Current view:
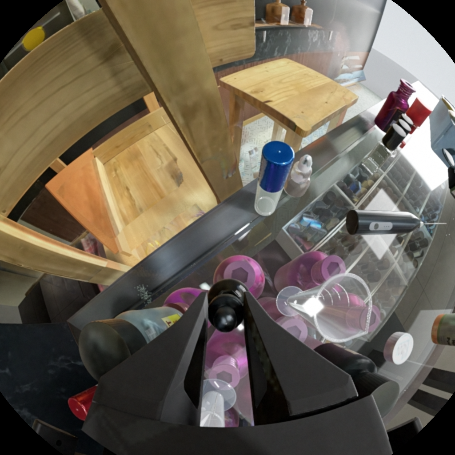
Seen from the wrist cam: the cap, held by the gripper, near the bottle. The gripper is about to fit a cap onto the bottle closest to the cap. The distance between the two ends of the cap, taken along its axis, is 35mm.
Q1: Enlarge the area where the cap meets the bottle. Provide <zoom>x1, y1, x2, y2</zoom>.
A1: <zoom>170, 260, 270, 360</zoom>
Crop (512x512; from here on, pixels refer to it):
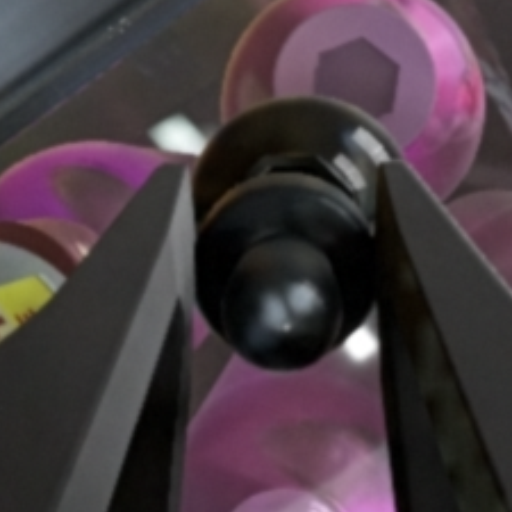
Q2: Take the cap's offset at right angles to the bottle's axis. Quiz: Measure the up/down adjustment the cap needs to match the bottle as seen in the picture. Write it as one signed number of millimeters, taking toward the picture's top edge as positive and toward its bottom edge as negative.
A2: +4.9 mm
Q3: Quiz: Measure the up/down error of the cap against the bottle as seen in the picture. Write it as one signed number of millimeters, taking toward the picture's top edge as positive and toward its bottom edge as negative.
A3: -4.9 mm
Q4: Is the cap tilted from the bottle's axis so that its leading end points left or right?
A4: left
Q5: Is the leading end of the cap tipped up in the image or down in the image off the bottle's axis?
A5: up
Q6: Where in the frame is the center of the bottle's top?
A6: (289, 217)
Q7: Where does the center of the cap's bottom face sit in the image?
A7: (285, 256)
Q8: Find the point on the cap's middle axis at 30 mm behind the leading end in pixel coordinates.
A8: (281, 317)
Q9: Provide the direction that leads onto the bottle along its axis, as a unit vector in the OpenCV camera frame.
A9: [0.06, 0.33, 0.94]
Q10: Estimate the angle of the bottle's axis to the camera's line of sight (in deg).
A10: 5°
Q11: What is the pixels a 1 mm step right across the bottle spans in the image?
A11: 7.9
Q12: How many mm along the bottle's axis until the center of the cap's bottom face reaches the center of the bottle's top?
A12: Can't tell exactly when looking along the axis: probably 0 to 6 mm. A side view would help.
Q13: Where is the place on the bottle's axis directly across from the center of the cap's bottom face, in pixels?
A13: (288, 217)
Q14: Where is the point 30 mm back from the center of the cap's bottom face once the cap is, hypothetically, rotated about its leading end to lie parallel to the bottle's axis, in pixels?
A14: (263, 284)
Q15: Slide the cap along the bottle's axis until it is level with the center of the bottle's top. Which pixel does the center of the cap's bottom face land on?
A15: (286, 255)
